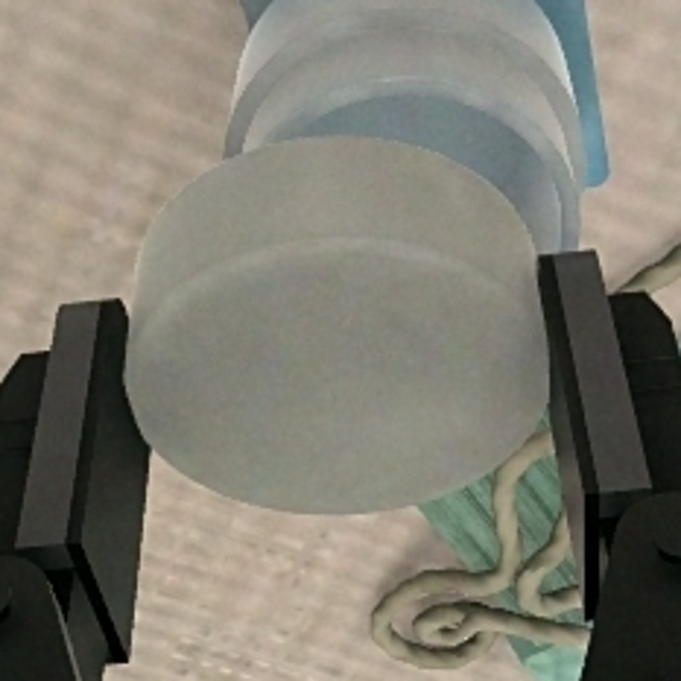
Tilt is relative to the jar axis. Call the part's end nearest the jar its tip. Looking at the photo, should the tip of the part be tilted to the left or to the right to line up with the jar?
To the right.

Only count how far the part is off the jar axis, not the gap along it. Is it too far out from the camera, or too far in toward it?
Too far out from the camera, 2.7 mm.

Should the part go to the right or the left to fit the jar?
It should go to the right.

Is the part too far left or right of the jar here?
left

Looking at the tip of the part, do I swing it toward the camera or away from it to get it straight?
Away

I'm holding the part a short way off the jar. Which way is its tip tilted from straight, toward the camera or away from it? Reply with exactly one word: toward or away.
toward
